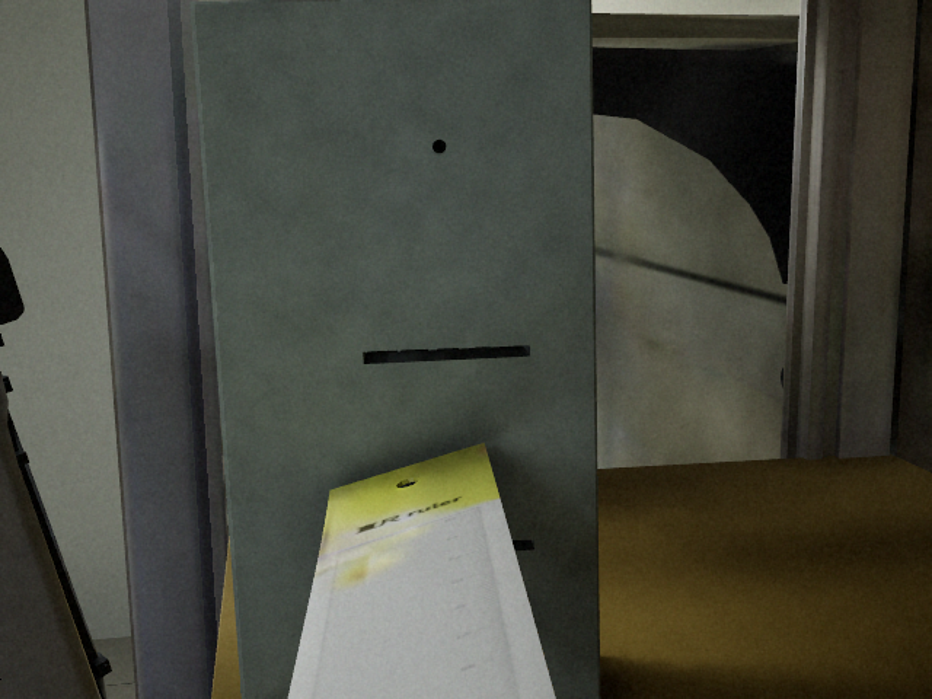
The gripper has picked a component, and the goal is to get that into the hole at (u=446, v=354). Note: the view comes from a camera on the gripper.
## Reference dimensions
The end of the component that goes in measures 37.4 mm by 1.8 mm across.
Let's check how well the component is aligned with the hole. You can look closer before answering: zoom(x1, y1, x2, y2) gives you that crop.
zoom(230, 249, 680, 699)
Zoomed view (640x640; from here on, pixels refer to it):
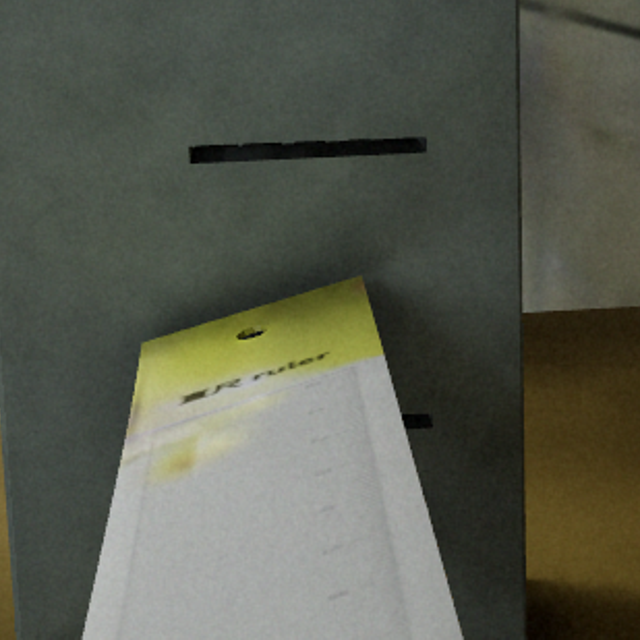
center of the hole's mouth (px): (308, 149)
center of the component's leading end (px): (252, 311)
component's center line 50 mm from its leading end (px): (252, 421)
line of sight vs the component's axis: 16°
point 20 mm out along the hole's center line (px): (314, 172)

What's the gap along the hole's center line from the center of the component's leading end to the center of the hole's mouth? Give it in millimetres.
Hard to tell from nearly end-on: about 0 to 16 mm. A look from the side would help.
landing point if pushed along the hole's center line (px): (252, 307)
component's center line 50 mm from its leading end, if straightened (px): (255, 418)

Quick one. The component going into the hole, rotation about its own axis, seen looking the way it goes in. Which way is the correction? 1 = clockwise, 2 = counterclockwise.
1

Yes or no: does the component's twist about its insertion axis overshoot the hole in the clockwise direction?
No

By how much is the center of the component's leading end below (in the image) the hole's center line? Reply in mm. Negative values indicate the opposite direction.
26

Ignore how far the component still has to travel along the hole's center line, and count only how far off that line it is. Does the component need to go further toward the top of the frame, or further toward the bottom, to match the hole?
Further toward the top
